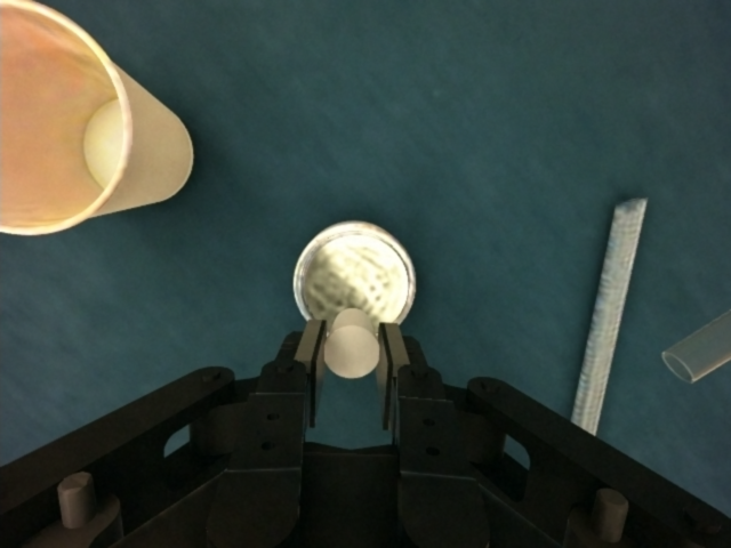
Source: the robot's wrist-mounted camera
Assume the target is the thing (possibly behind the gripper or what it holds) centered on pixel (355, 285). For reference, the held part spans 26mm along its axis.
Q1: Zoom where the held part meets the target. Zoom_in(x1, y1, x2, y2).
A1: zoom_in(220, 110, 480, 370)
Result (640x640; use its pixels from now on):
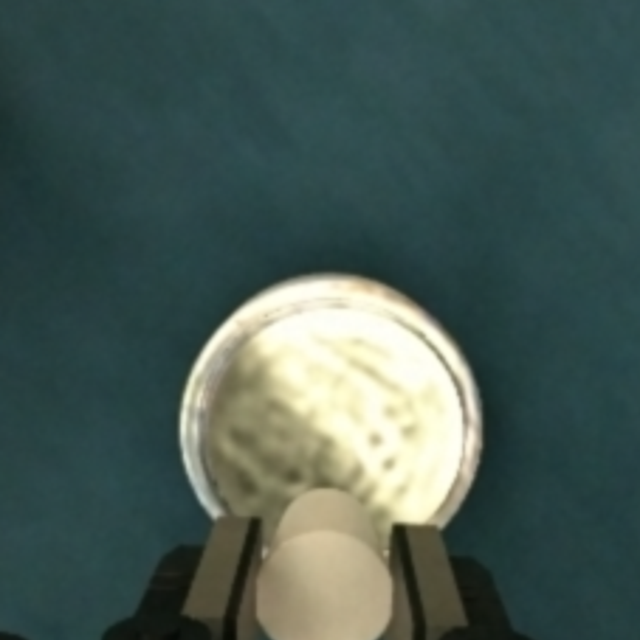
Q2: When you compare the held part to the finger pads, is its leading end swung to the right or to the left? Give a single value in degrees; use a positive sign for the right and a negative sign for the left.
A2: 0
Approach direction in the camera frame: [-0.04, -0.16, 0.99]
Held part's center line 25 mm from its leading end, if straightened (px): [327, 576]
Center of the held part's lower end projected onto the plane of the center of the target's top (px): [324, 483]
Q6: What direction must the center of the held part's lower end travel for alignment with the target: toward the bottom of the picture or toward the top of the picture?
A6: Up
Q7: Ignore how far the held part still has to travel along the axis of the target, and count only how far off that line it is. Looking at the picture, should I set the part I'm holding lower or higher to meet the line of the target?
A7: higher
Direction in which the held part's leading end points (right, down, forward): [-0.02, -0.28, 0.96]
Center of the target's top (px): [332, 431]
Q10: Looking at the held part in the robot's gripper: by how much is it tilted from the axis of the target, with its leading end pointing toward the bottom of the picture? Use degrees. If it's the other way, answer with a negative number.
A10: -7
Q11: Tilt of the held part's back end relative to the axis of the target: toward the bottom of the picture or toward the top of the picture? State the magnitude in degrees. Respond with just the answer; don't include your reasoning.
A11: Down, 7°
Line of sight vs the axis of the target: 11°
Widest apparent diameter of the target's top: 274 px
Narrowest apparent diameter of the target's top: 265 px
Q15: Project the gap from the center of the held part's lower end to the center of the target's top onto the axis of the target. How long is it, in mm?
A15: Unclear from nearly end-on: about 29 to 51 mm. A look from the side would settle it.
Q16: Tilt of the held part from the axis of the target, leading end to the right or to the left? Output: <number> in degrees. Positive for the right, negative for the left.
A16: 1
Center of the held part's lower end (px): [325, 528]
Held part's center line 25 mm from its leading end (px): [324, 595]
